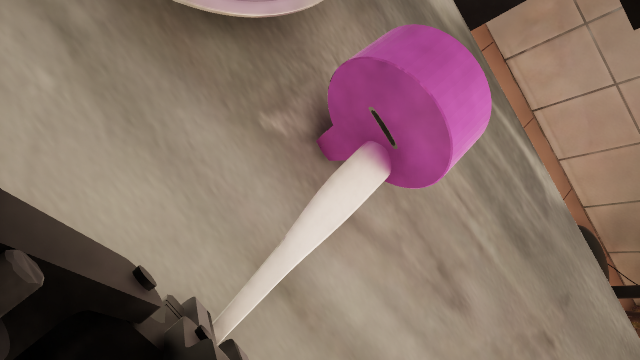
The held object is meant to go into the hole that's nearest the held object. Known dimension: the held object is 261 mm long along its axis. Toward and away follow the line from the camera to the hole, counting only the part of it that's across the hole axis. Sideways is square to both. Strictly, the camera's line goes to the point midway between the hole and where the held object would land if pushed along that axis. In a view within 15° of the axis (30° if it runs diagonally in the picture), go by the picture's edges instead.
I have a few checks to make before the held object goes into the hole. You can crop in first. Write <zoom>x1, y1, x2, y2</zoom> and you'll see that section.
<zoom>260, 100, 440, 280</zoom>
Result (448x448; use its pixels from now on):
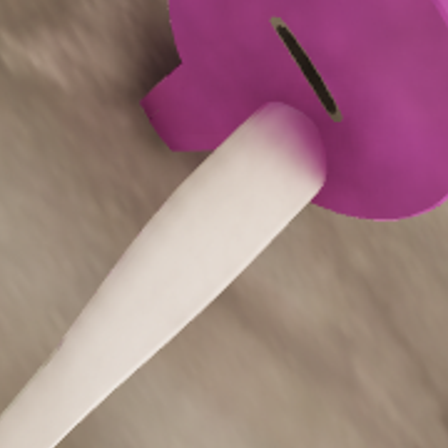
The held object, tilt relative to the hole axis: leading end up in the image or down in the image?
Up
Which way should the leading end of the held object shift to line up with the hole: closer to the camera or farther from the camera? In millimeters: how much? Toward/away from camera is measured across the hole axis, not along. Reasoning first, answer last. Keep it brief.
Leading end at (312, 124), hole at (308, 69)
Gap along the axis ≈ 7.3 mm
Pushed straight in, it lands at (337, 101)
Its miss has a component of 0.8 px closer to the camera
Scale that way ≈ 3.96 px/mm
Offset = 0.8 / 3.96 = 0.2 mm
=> Farther, 0.2 mm
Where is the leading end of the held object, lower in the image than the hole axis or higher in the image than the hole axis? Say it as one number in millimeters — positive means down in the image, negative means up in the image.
7.1
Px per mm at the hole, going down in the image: 6.0
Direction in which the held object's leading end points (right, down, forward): [0.60, -0.61, 0.52]
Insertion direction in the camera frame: [0.66, -0.57, 0.50]
